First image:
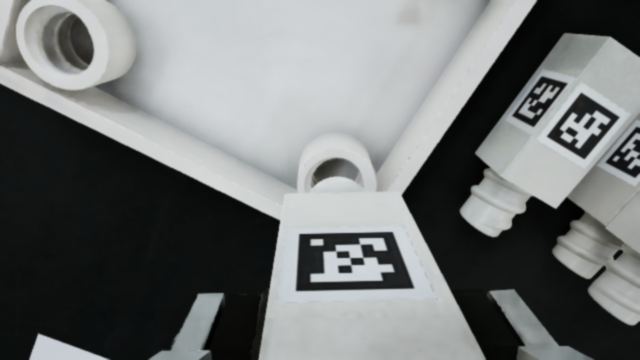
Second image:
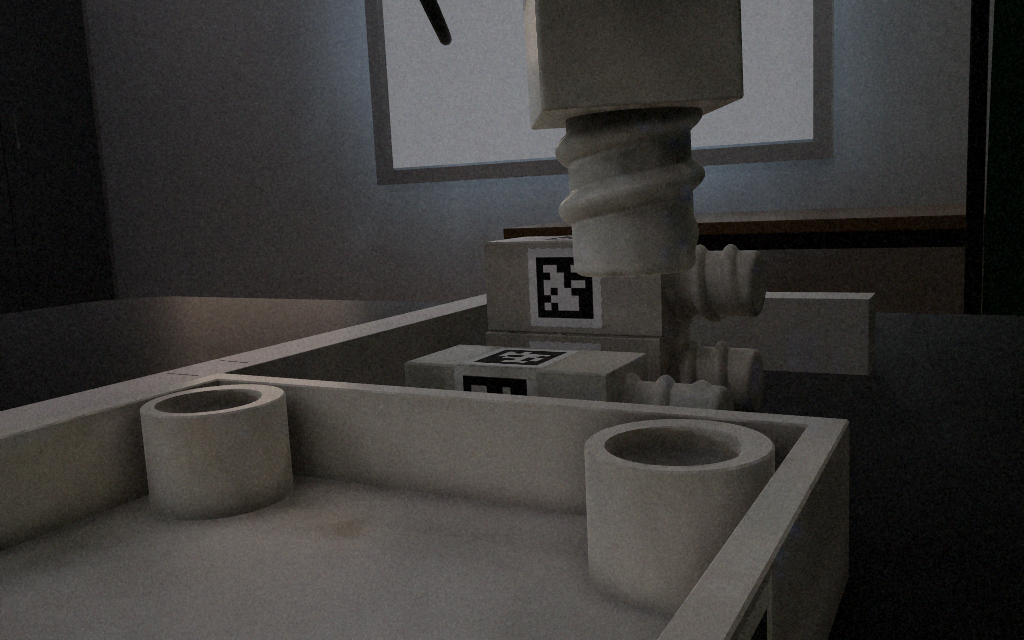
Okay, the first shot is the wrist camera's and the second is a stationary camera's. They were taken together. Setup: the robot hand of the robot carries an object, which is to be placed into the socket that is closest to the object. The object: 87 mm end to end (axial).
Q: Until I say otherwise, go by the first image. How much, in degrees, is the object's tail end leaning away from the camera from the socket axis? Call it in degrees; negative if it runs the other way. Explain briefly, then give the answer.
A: If it were straight, the object would be seen about 25° from end-on
It's seen about 25° from end-on
Its tail end leans 25 - 25 = 0°
Final answer: 0
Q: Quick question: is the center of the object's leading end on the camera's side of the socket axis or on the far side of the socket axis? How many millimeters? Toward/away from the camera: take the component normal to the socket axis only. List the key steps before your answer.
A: The first image: leading end at (336, 203), socket at (334, 185)
The second image: leading end at (634, 272), socket at (673, 444)
Let g be the gap along the axis, d the offset away from the first image's camera, and s the offset to the right in the first image
s ≈ 0.0 mm
In the first image it looks 6.2 mm out along the axis: 0.39 g + 0.92 d = 6.2
In the second image it looks 28.4 mm out along the axis: 0.96 g + 0.08 d + 0.27 s = 28.4
Solving: g = 30.1 mm, d = -6.0 mm
Final answer: camera's side, 6.0 mm
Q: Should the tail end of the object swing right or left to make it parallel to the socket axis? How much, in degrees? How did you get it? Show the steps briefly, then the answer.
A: Leading end at (336, 203)
50 mm back along its center line: (349, 299)
If it were straight, that would be at (345, 302)
The difference has a component of 4.2 px right
At about 4.61 px/mm, that's 4.2 / 4.61 = 0.9 mm
Its tail end leans asin(0.9 / 50) = 1° that way, so its leading end points left
Final answer: left, 1°
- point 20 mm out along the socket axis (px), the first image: (336, 206)
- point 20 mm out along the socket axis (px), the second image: (670, 329)
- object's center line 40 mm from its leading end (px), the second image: (622, 25)
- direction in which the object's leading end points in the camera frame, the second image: [0.07, 0.99, 0.12]
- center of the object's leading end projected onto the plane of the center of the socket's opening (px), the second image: (639, 446)
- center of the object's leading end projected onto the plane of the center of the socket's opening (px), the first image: (333, 171)
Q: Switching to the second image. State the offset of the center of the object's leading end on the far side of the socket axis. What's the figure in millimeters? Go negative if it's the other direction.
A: -1.6
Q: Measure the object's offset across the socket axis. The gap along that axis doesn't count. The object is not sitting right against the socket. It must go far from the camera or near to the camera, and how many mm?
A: Far from the camera, by 1.6 mm.
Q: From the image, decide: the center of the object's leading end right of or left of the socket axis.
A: left
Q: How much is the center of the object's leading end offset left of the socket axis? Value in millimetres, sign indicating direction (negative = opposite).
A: 5.7
